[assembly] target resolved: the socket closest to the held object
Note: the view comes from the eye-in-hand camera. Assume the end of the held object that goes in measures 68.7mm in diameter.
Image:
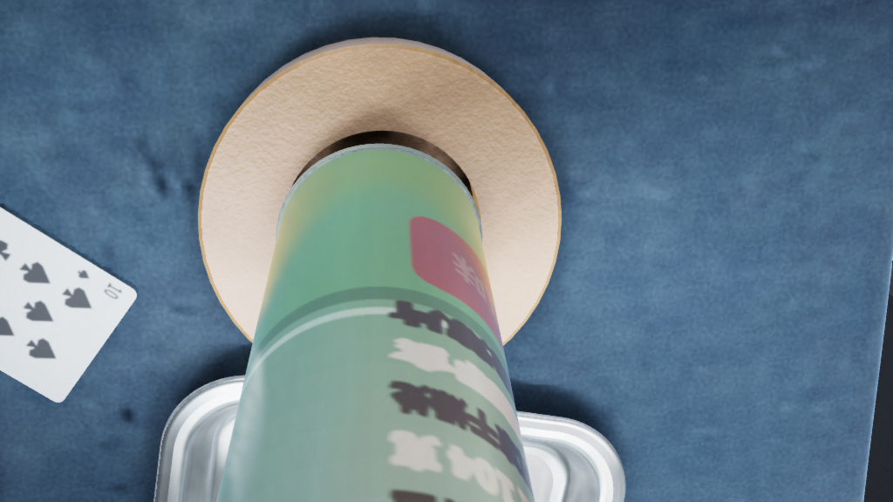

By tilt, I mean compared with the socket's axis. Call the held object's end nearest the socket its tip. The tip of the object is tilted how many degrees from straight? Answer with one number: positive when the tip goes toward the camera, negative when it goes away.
+10°
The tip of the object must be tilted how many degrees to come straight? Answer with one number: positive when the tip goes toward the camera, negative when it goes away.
-10°
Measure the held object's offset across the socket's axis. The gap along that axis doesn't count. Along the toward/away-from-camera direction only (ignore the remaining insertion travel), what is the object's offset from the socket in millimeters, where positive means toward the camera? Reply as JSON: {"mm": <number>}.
{"mm": 1.2}
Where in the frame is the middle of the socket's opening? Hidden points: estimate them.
(382, 228)
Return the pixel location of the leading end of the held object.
(379, 239)
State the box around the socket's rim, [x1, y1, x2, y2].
[282, 131, 480, 320]
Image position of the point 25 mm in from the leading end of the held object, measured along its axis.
(379, 274)
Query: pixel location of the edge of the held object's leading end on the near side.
(373, 143)
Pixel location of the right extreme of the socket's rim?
(480, 222)
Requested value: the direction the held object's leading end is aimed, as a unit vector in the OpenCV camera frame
[-0.06, -0.45, 0.89]
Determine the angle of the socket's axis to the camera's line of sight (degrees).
16°
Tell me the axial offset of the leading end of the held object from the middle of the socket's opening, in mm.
17.3 mm
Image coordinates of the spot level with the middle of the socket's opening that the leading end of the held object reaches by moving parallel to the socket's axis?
(379, 225)
